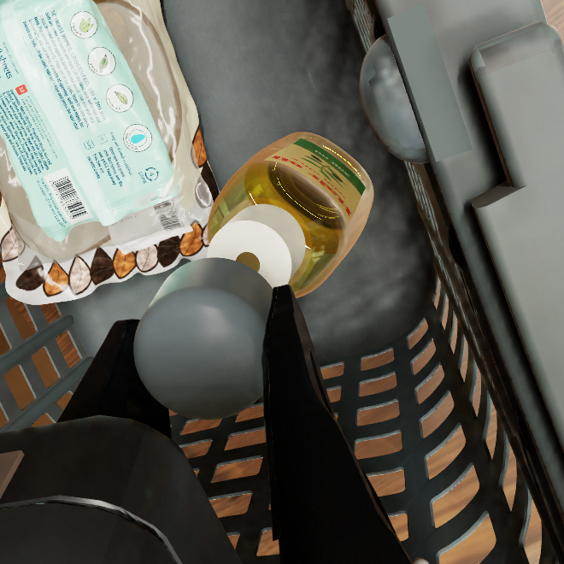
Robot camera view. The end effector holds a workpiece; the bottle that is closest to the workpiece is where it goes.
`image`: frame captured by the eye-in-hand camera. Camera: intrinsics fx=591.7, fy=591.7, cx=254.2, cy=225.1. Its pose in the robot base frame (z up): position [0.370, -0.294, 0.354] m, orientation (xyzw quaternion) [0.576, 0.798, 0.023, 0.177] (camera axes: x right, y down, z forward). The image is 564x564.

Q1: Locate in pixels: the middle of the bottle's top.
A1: (247, 264)
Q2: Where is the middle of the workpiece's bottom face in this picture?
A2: (217, 318)
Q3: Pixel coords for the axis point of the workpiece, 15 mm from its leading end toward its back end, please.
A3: (207, 345)
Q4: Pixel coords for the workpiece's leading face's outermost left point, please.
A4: (154, 316)
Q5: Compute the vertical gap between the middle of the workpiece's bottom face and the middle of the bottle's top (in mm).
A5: 33.3
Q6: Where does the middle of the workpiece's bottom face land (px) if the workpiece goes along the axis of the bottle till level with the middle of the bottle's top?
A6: (251, 277)
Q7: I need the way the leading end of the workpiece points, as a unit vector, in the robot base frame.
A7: [0.02, -0.15, -0.99]
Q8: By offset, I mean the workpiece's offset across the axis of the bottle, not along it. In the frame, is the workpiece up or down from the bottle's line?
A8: It's down from the line in the frame.
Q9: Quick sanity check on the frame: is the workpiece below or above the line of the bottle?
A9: Below
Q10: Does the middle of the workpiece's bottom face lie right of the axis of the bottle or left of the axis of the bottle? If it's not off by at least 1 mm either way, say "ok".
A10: Right
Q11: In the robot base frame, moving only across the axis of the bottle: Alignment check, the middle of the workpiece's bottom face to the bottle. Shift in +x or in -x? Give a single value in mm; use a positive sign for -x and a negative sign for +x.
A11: 3.8
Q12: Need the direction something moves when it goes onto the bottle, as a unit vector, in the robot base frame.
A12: [0.00, 0.00, -1.00]
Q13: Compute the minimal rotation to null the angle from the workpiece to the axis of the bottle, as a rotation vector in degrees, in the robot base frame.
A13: [9, 1, 0]
